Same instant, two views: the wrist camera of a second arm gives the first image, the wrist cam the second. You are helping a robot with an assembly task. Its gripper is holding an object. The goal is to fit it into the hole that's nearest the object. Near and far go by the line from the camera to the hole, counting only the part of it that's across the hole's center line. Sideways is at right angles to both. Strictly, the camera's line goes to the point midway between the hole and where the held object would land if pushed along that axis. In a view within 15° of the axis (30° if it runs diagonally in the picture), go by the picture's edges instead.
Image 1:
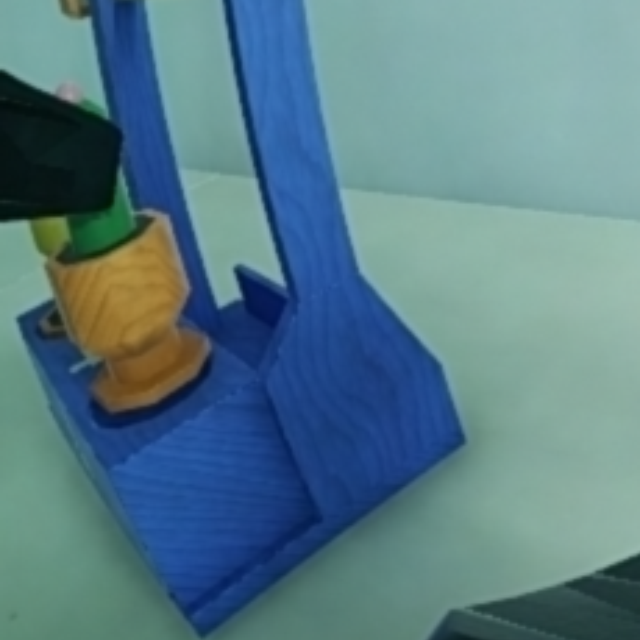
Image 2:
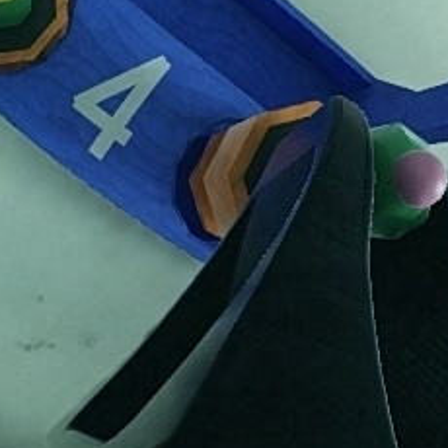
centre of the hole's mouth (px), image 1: (149, 384)
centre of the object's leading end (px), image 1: (152, 373)
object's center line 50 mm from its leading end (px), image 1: (96, 211)
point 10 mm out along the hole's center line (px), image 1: (137, 353)
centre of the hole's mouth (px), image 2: (240, 188)
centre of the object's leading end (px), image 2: (252, 187)
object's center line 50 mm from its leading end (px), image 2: (327, 184)
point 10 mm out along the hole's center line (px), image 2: (250, 187)
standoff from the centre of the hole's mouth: 3.2 mm
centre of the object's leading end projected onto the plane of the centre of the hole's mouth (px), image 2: (248, 187)
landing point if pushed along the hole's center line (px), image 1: (155, 383)
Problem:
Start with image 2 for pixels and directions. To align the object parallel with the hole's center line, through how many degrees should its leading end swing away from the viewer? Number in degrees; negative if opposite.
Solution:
0
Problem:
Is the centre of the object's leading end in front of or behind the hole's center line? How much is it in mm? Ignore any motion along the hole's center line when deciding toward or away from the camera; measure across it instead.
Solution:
behind, 2.9 mm
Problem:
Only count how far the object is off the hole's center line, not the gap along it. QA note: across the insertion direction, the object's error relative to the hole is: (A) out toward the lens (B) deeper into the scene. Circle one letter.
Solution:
B
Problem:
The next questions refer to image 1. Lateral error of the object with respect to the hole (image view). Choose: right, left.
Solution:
Right
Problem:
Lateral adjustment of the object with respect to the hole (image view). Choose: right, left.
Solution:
Left
